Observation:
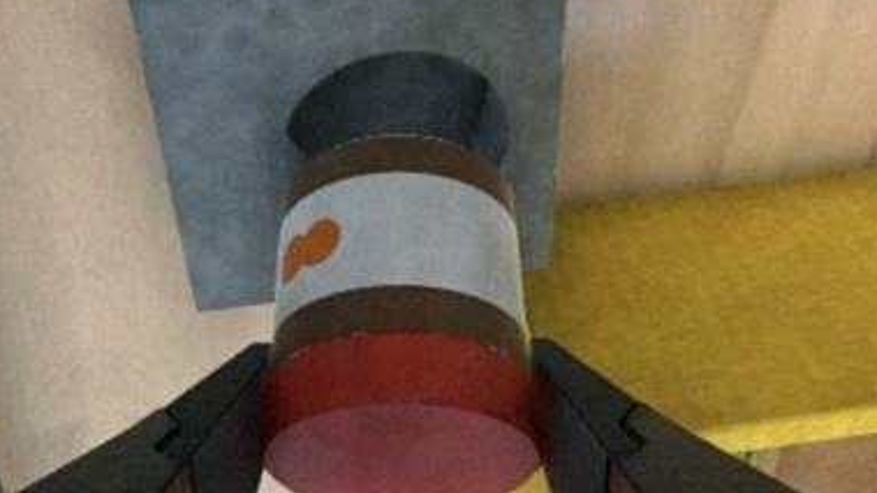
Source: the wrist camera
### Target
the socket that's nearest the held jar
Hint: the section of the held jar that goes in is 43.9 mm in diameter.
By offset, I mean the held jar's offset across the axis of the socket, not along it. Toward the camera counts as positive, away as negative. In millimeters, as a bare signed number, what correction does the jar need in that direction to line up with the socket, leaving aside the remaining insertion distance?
6.4
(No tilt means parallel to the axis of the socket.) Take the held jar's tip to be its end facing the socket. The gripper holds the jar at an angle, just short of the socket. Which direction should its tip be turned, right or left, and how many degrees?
Left, 9.8 degrees
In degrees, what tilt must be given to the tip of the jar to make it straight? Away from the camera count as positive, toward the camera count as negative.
+11.4°
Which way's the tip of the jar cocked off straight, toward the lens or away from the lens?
Toward
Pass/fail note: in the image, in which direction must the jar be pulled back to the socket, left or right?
Right
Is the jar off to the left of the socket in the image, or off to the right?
It's off to the left.
